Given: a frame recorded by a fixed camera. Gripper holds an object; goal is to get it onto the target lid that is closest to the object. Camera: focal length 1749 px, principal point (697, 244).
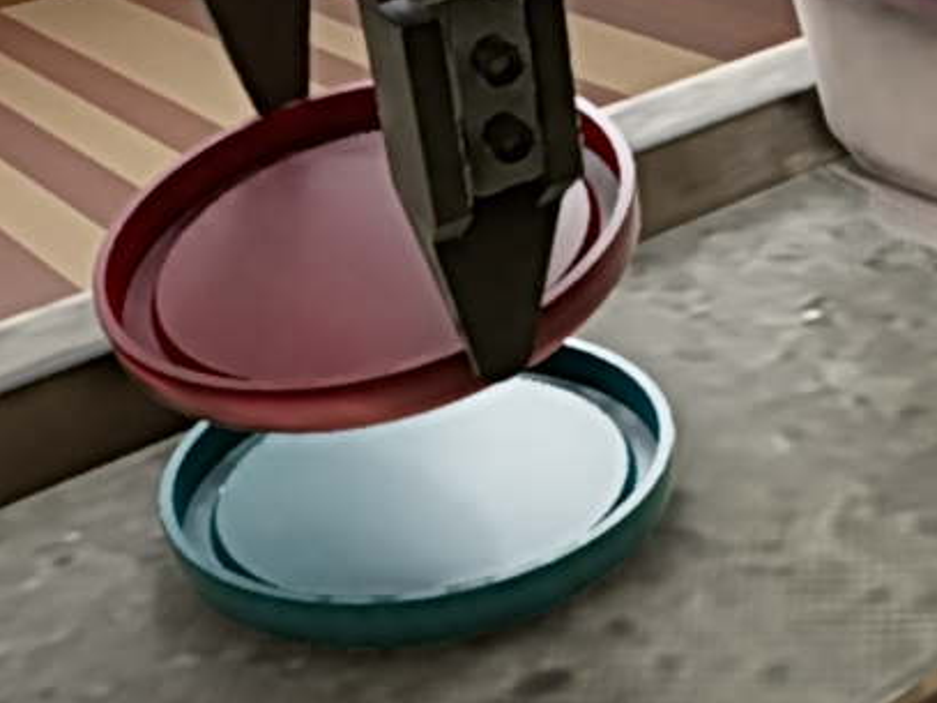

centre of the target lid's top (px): (419, 447)
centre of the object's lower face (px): (379, 259)
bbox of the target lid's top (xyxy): [158, 327, 673, 602]
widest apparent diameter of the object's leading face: 541 px
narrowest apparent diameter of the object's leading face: 293 px
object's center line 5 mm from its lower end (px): (371, 232)
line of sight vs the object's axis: 56.8 degrees
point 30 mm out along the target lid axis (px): (393, 279)
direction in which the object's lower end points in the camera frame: [0.14, 0.81, 0.57]
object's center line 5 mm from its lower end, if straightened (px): (374, 229)
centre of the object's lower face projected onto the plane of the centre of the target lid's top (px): (409, 448)
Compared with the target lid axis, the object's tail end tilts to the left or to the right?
left
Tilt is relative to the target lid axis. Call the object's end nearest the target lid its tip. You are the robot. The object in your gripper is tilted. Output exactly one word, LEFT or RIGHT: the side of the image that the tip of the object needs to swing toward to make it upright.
LEFT
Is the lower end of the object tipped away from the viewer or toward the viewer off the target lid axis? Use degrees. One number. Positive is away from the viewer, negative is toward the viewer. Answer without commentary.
9.0
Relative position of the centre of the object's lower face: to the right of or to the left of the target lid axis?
left
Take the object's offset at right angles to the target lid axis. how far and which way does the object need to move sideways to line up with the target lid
2 mm right
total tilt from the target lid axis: 10.9 degrees
